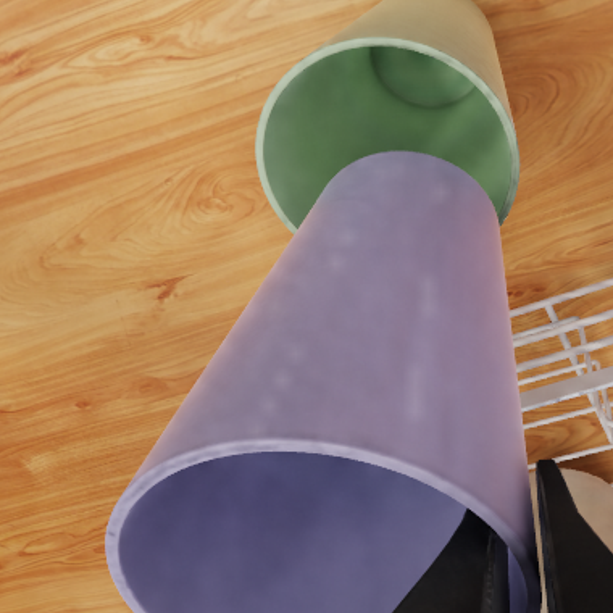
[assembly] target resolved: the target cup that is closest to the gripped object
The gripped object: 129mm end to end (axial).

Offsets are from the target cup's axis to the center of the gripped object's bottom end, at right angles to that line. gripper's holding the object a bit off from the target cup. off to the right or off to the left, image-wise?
to the right
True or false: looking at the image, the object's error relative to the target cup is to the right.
True
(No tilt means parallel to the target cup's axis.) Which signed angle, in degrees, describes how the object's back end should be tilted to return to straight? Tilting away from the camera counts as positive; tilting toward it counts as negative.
-5°
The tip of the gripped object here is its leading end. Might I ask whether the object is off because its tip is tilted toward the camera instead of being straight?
Yes
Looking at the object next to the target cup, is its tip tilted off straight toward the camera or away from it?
Its tip is tilted off toward the camera.
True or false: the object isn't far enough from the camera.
False
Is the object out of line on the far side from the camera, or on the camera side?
On the far side from the camera, 15.5 mm.
